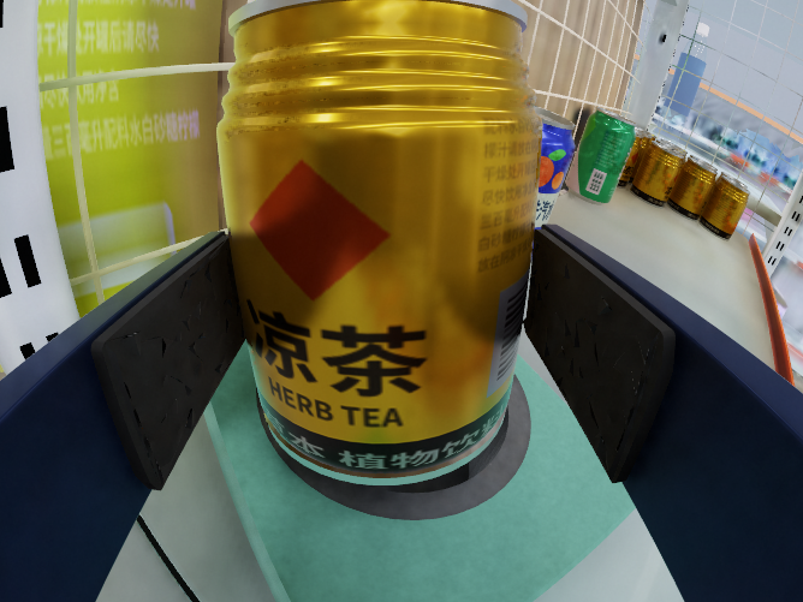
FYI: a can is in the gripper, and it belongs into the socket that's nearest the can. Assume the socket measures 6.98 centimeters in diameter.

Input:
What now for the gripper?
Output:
Tilt the can's top 14 degrees to the right and 7 degrees toward the viewer, pivoting on its lower end. Move the can 4.0 mm to the right and 10.8 mm away from the viewer. Then push it straight in.
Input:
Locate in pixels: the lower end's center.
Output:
(384, 390)
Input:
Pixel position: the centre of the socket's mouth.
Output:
(400, 389)
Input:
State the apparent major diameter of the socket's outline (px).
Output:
230 px
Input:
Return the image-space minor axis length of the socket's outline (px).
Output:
172 px
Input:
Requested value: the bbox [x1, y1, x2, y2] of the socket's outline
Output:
[282, 313, 507, 492]
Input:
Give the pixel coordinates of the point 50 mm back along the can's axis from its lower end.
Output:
(380, 207)
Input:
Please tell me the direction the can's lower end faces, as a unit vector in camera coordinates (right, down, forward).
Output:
[0.01, 0.91, 0.41]
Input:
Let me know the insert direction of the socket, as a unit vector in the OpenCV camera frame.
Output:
[-0.19, 0.81, 0.56]
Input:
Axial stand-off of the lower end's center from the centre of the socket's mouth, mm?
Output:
9.5 mm
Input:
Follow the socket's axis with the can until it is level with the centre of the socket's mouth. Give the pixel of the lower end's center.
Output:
(378, 411)
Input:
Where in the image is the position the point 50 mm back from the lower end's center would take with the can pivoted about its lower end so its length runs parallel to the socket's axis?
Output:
(432, 227)
